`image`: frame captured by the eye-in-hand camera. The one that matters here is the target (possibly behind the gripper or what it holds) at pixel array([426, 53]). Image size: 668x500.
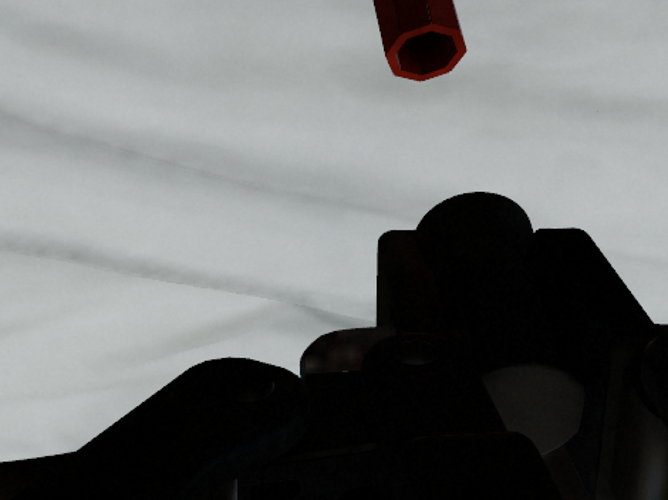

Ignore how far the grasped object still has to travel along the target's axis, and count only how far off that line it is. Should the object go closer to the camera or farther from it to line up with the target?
Closer
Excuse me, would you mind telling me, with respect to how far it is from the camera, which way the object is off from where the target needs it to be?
Too far from the camera
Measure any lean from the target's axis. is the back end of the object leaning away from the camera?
no
